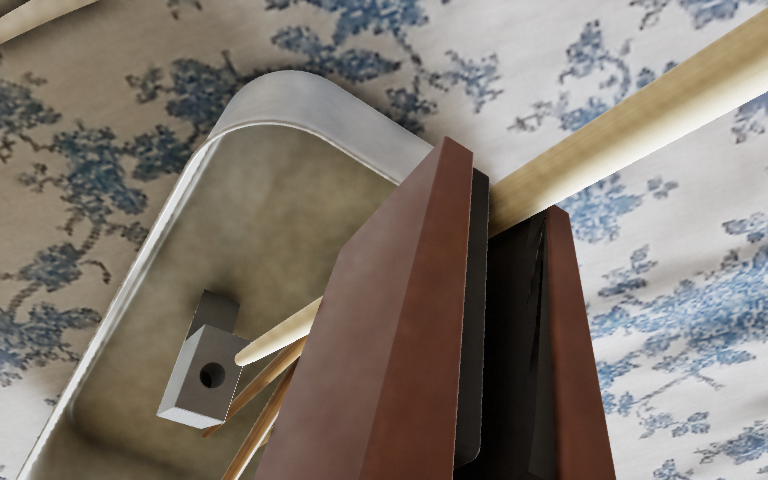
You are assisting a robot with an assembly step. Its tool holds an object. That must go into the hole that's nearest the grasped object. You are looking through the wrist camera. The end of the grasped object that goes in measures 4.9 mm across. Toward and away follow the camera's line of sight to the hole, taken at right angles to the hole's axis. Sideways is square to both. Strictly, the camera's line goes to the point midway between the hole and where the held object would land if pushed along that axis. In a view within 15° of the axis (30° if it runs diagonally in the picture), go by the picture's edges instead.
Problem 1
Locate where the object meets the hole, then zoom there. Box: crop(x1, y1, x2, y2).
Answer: crop(170, 320, 270, 420)
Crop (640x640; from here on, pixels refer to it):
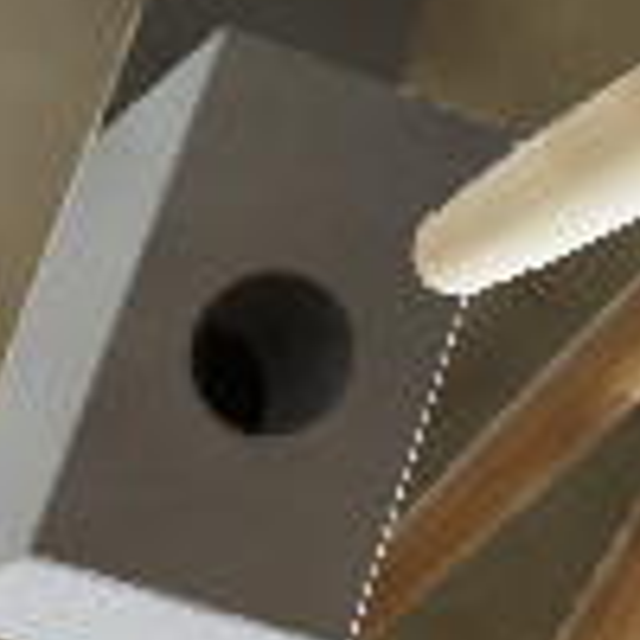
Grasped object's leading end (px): (450, 255)
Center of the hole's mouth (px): (273, 353)
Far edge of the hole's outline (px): (346, 313)
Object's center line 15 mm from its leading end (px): (547, 197)
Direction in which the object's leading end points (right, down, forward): [-0.47, 0.33, 0.82]
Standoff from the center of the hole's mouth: 20.7 mm
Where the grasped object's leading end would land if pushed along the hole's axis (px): (330, 321)
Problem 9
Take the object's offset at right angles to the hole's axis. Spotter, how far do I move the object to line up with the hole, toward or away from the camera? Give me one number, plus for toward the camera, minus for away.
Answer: +3.2 mm
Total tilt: 1 degree
